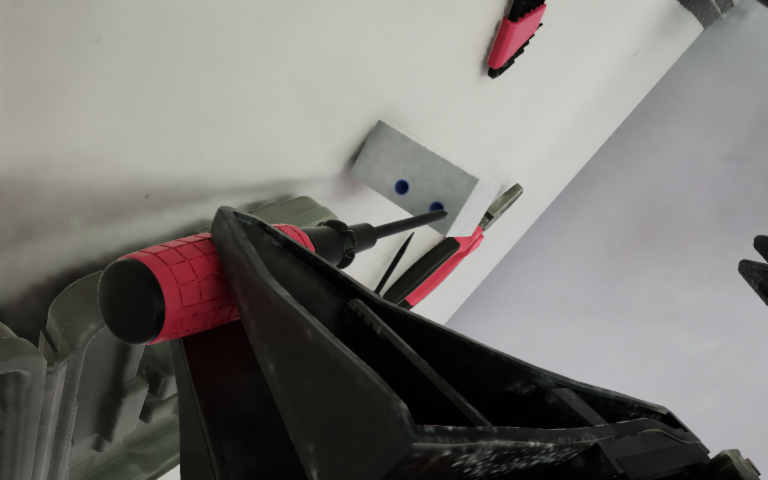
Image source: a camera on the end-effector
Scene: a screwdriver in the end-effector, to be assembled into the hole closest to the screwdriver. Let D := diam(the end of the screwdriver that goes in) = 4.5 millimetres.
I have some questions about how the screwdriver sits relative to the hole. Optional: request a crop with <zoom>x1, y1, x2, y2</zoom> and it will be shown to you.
<zoom>410, 170, 510, 270</zoom>
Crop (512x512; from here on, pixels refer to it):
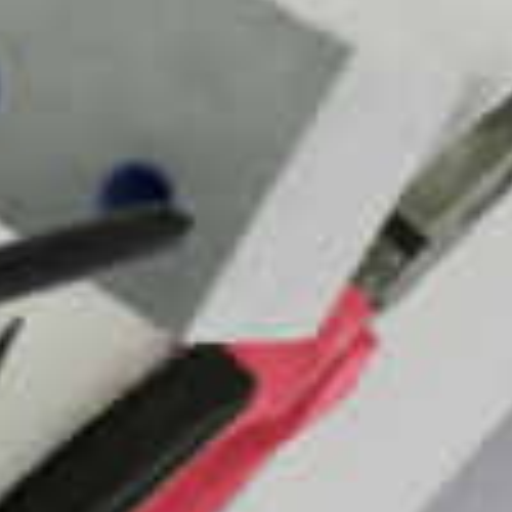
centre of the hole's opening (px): (136, 202)
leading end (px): (186, 221)
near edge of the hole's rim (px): (170, 205)
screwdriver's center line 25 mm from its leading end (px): (54, 258)
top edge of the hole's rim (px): (139, 166)
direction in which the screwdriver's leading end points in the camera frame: [0.49, -0.15, 0.86]
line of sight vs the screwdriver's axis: 24.6 degrees
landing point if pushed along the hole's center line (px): (201, 222)
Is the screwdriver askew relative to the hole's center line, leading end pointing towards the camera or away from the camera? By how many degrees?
towards, 6.0 degrees
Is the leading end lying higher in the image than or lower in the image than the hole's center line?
lower
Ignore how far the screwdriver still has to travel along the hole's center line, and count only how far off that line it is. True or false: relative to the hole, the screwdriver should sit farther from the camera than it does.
True
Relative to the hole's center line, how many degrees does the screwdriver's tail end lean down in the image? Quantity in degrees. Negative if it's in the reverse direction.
+8.4
